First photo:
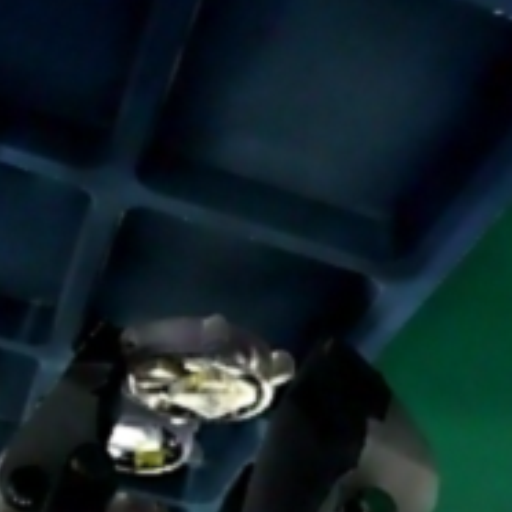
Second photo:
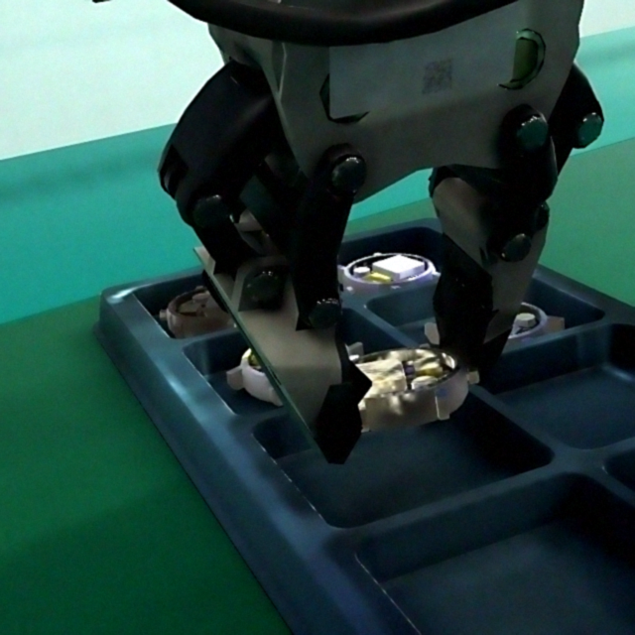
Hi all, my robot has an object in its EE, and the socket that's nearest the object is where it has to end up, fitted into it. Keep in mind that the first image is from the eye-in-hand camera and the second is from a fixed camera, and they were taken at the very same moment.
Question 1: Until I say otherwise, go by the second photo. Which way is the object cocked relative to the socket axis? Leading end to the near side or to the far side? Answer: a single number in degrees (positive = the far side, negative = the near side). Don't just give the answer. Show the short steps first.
If it were straight, the object would be seen about 63° from end-on
It's seen about 68° from end-on
Its rear end leans 68 - 63 = 5° to the far side, so its leading end points to the near side
So: -5

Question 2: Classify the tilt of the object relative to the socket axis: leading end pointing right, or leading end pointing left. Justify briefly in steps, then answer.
Leading end at x=399, y=405
10 mm back along its center line: x=393, y=369
If it were straight, that would be at x=397, y=370
The difference has a component of 3.2 px left
At about 3.83 px/mm, that's 3.2 / 3.83 = 0.8 mm
Its rear end leans asin(0.8 / 10) = 5° that way, so its leading end points right
So: Right

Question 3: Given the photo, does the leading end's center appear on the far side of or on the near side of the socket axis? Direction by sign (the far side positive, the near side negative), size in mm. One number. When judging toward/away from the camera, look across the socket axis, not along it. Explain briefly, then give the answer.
The second photo: leading end at x=399, y=405, socket at x=395, y=441
The first photo: leading end at x=200, y=353, socket at x=214, y=322
Let g be the gap along the axis, d the offset away from the second photo's camera, and s the offset to the right in the second photo
s ≈ 1.7 mm
In the second photo it looks 9.4 mm out along the axis: 0.87 g + 0.49 d = 9.4
In the first photo it looks -2.7 mm across the axis (right is positive): -0.66 d - 0.75 s = -2.7
Solving: g = 9.6 mm, d = 2.2 mm
So: 2.2
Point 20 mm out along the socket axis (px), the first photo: x=207, y=390
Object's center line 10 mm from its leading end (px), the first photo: x=195, y=391
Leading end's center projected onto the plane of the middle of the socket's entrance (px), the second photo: x=401, y=437
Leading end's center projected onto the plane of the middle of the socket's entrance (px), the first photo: x=203, y=321
